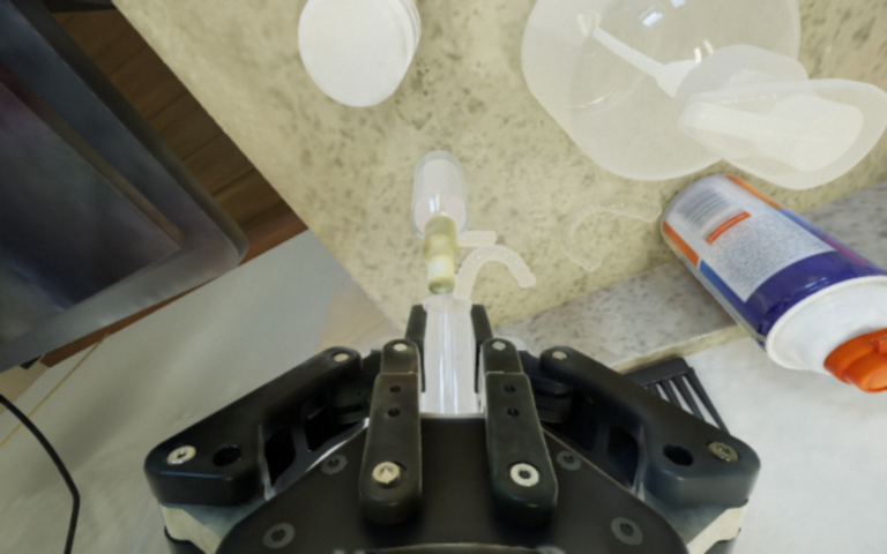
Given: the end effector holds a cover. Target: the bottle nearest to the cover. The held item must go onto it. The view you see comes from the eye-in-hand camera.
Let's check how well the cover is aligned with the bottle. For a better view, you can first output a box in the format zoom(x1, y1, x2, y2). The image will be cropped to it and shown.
zoom(370, 250, 520, 400)
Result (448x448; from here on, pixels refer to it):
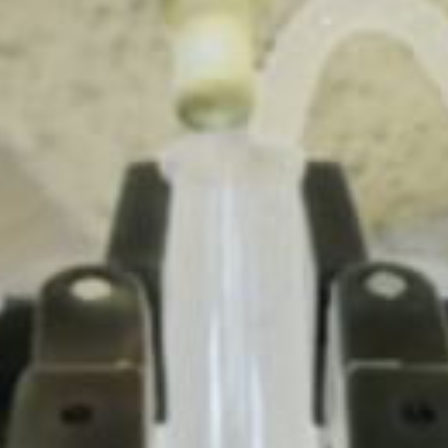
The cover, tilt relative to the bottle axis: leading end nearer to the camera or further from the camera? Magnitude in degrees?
Nearer, 25°
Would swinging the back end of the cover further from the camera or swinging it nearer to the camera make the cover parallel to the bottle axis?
Nearer
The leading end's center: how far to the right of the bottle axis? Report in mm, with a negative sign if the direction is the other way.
2.3
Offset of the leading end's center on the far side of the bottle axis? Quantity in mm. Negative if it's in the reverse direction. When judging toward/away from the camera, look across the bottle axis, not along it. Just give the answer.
5.4
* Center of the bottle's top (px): [214, 108]
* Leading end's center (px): [231, 158]
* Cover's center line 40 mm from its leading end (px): [236, 441]
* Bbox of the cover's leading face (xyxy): [158, 127, 304, 187]
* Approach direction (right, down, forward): [-0.01, -0.60, 0.80]
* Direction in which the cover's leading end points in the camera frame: [-0.01, -0.88, 0.47]
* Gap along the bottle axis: 5.1 mm
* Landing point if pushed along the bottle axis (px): [230, 136]
